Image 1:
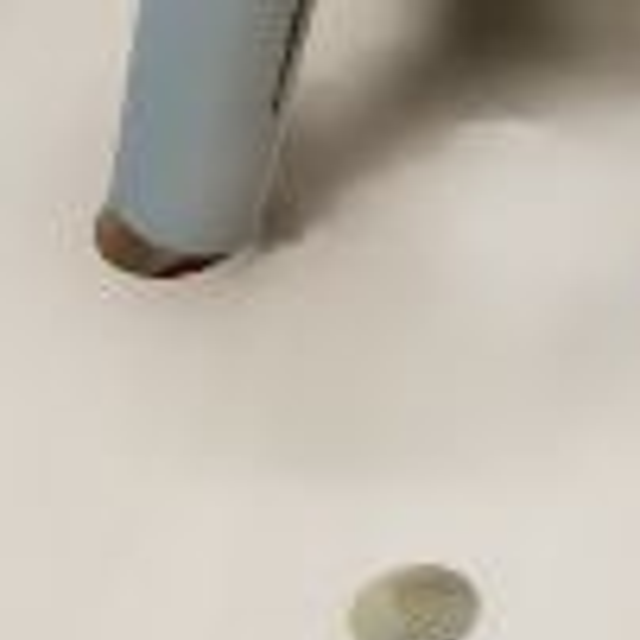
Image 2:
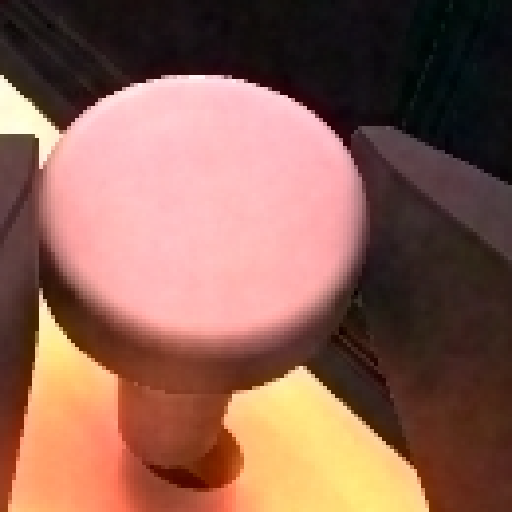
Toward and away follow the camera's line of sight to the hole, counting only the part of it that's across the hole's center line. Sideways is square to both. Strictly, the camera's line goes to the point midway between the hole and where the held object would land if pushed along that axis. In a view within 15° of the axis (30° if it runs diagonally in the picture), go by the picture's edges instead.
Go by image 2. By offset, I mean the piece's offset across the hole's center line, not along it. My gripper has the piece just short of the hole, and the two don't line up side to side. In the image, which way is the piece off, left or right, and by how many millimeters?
Left, 4.1 mm
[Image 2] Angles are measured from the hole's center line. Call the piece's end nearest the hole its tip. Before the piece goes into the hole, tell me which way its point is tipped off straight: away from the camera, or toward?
Away
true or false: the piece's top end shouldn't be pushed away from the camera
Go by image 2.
false
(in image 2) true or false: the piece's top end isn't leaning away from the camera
true
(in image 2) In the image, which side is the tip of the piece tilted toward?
Right
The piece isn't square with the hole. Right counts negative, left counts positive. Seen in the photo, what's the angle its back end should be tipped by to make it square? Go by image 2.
-4°
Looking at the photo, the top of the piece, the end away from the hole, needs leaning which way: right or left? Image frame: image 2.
right
